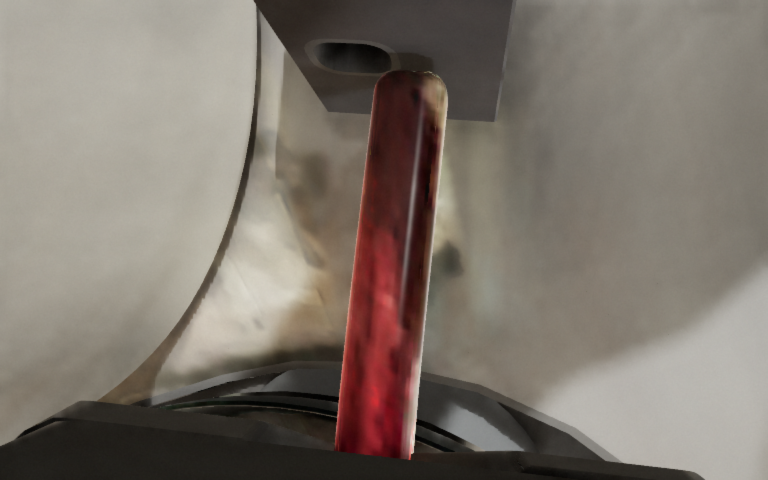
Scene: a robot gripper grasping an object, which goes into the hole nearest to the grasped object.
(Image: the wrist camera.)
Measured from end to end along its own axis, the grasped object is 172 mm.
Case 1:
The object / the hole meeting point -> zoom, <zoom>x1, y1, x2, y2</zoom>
<zoom>300, 0, 640, 340</zoom>
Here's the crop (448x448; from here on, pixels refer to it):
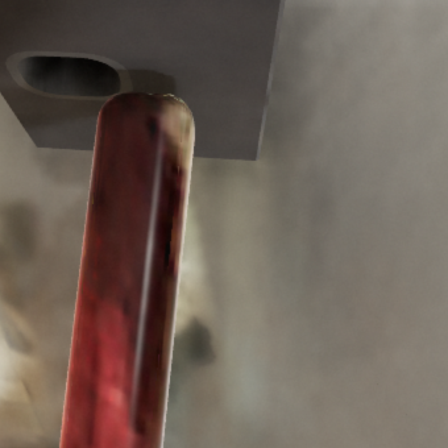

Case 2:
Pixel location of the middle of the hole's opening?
(70, 77)

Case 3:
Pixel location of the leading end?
(149, 98)

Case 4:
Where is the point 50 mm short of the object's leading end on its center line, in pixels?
(117, 412)

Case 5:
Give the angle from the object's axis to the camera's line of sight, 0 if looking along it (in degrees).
69 degrees

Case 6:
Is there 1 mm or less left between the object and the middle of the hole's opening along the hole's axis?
No

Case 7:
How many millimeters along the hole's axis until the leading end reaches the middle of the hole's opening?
2.8 mm

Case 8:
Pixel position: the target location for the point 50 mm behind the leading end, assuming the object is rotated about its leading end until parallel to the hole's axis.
(115, 412)

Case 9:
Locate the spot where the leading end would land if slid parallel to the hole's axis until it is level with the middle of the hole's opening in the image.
(151, 82)

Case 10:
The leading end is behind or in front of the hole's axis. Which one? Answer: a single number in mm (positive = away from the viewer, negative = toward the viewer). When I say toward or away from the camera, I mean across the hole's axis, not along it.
-2.2

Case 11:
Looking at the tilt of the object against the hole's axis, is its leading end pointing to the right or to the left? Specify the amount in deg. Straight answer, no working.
0 degrees
